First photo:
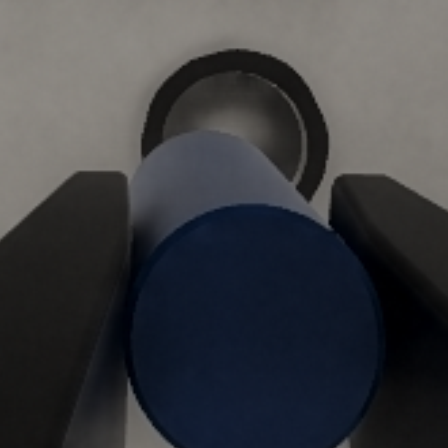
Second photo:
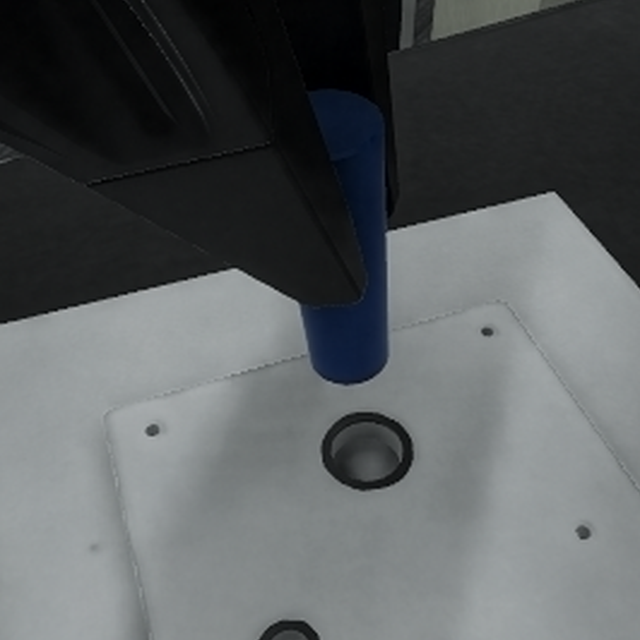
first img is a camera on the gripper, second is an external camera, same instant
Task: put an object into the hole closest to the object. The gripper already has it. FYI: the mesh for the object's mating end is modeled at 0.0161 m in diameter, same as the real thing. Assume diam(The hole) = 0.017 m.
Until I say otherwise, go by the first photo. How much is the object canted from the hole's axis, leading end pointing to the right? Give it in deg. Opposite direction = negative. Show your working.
Leading end at [206, 214]
30 mm back along its center line: [231, 277]
If it were straight, that would be at [213, 251]
The difference has a component of 17.5 px to the right
At about 13.36 px/mm, that's 17.5 / 13.36 = 1.3 mm
Its back end leans asin(1.3 / 30) = 2° that way, so its leading end points to the left
So: -2
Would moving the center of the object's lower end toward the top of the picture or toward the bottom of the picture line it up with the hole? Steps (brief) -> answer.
Leading end at [206, 214], hole at [234, 145]
Gap along the axis ≈ 28.4 mm
Pushed straight in, it lands at [202, 192]
Its miss has a component of 46.5 px toward the bottom of the picture
Scale that way ≈ 8.77 px/mm
Offset = 46.5 / 8.77 = 5.3 mm
So: Up
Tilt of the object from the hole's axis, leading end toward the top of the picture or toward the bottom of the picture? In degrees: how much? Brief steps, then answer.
Leading end at [206, 214]
30 mm back along its center line: [231, 277]
If it were straight, that would be at [213, 251]
The difference has a component of 25.9 px toward the bottom of the picture
At about 13.84 px/mm, that's 25.9 / 13.84 = 1.9 mm
Its back end leans asin(1.9 / 30) = 4° that way, so its leading end points toward the top of the picture
So: 4° up
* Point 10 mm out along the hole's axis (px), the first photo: [237, 149]
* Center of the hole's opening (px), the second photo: [367, 449]
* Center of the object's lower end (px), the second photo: [349, 355]
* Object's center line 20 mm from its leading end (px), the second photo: [341, 283]
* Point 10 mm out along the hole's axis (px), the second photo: [368, 426]
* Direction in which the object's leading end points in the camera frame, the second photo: [0.03, 0.51, 0.86]
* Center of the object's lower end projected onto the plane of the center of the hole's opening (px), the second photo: [349, 431]
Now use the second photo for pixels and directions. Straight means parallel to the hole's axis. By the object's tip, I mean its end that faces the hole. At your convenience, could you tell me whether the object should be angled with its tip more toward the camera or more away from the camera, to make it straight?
Toward
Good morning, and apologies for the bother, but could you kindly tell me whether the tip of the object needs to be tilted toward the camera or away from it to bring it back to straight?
Toward
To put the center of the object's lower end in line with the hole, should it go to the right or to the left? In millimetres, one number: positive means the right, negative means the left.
4.2
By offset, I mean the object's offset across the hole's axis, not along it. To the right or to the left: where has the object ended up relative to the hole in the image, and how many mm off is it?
To the left, 4.2 mm
